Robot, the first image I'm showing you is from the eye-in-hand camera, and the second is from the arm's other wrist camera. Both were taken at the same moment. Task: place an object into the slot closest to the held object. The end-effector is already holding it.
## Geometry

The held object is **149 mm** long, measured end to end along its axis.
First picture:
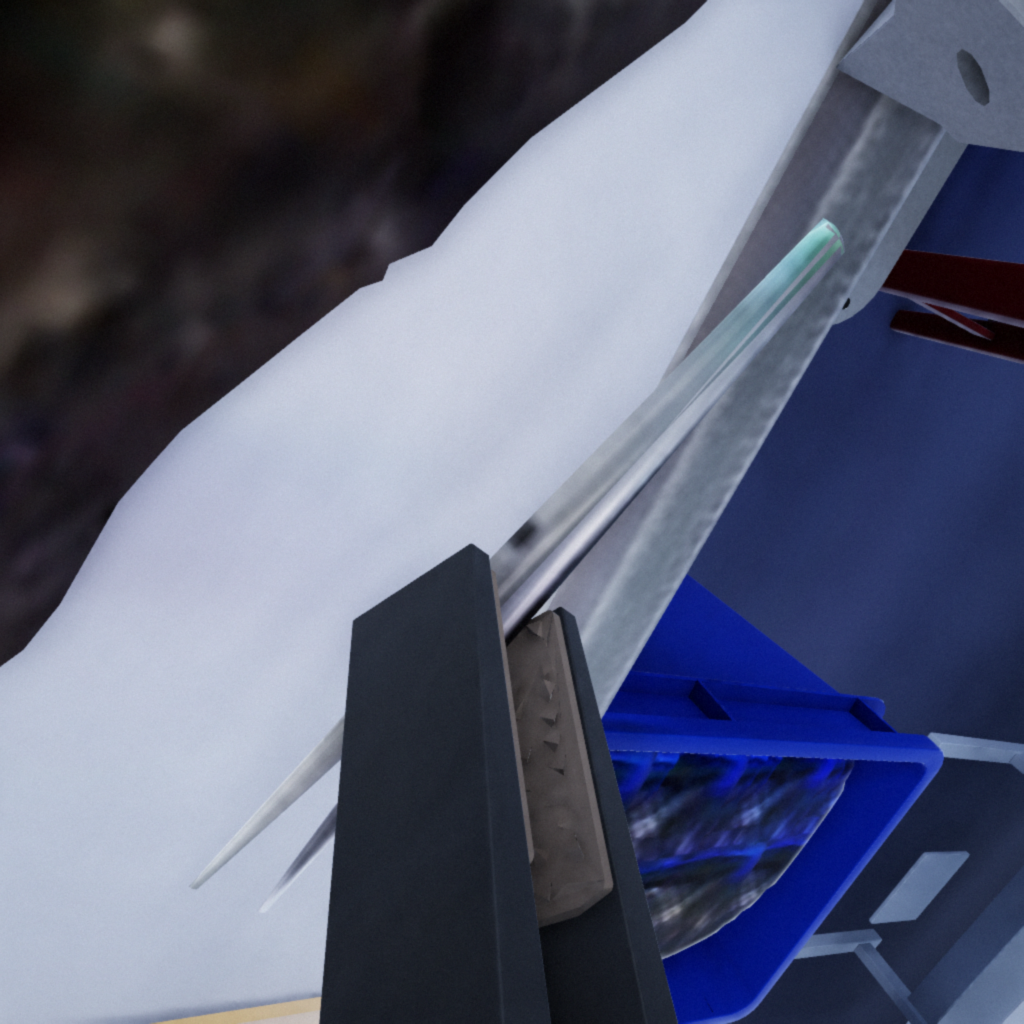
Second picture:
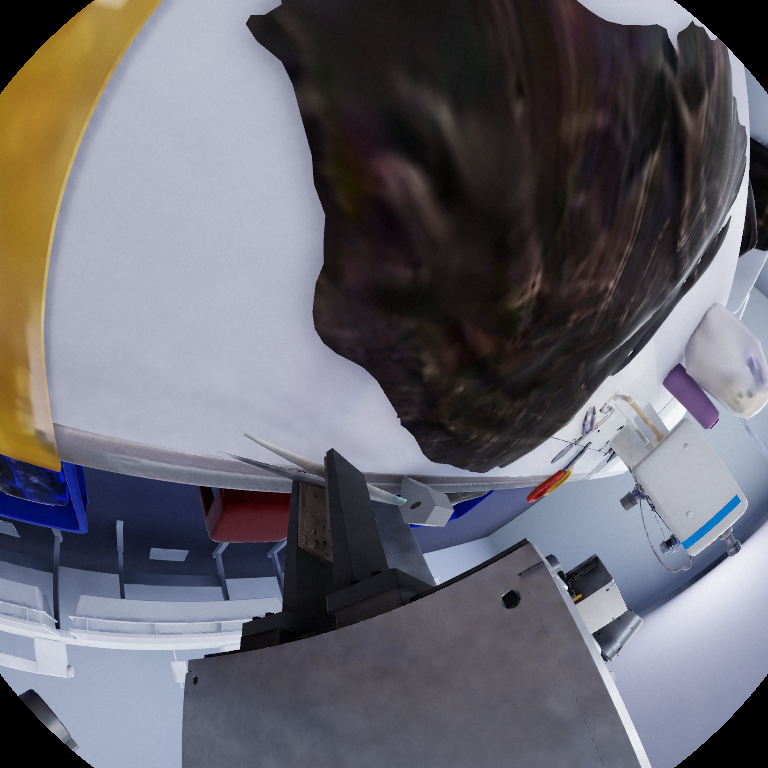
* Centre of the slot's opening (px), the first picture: (973, 78)
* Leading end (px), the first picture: (837, 232)
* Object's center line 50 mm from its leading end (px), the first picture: (613, 477)
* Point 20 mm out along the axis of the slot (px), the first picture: (879, 184)
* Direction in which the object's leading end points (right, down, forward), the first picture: [0.66, -0.74, -0.11]
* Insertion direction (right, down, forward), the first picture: [0.65, -0.75, -0.14]
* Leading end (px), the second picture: (402, 502)
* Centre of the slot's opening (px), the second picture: (415, 505)
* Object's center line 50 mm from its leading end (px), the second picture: (366, 491)
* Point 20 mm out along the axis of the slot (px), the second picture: (404, 502)
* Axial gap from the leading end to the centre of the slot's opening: 31 mm
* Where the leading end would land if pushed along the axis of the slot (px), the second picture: (420, 507)
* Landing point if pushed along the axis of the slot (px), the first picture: (987, 62)
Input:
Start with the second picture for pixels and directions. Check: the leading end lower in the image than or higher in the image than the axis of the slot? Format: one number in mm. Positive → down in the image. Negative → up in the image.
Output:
0
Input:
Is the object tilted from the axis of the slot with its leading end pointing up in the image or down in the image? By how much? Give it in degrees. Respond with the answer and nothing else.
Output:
Down, 1°
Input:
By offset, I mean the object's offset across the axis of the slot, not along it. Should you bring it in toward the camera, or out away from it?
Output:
Out away from it
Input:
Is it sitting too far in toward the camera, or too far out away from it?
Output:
Too far in toward the camera
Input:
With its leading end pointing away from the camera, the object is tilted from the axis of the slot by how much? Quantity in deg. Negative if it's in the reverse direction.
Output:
+2
